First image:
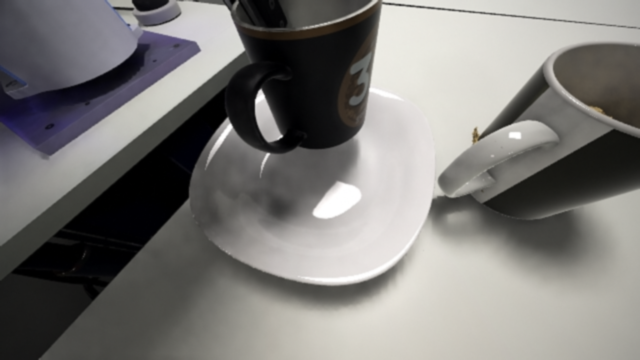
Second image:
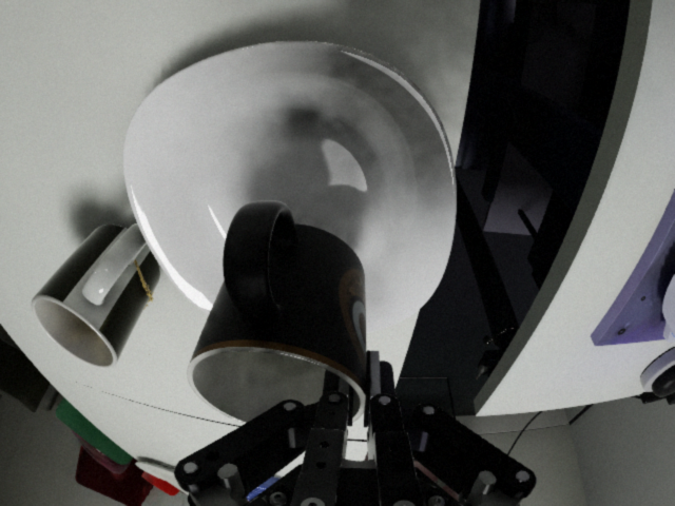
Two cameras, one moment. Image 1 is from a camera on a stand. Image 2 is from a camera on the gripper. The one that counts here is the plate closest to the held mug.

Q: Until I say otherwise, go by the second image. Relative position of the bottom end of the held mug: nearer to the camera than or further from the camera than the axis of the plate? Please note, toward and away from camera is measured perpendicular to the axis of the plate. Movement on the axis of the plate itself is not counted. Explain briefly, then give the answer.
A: The second image: leading end at (298, 277), plate at (275, 230)
The first image: leading end at (320, 116), plate at (316, 147)
Let g be the gap along the axis, d the offset away from the second image's camera, and s the offset to the right in the second image
s ≈ 22.5 mm
In the second image it looks 23.4 mm out along the axis: 0.61 g + 0.79 d - 0.07 s = 23.4
In the first image it looks 9.5 mm across the axis (right is positive): 0.8 d - 0.59 s = 9.5
Solving: g = 4.1 mm, d = 28.5 mm
Final answer: Further
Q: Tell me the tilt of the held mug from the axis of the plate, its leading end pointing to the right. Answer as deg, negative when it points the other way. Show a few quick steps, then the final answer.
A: Leading end at (298, 277)
50 mm back along its center line: (286, 338)
If it were straight, that would be at (284, 338)
The difference has a component of 1.6 px to the right
At about 1.8 px/mm, that's 1.6 / 1.8 = 0.9 mm
Its back end leans asin(0.9 / 50) = 1° that way, so its leading end points to the left
Final answer: -1
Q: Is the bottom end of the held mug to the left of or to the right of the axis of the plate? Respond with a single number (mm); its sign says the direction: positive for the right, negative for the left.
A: 22.5
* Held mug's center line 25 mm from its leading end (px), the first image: (317, 93)
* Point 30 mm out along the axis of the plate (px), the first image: (311, 122)
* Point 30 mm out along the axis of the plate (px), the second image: (263, 262)
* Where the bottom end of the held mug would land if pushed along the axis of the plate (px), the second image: (299, 273)
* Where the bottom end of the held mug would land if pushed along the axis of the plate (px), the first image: (320, 119)
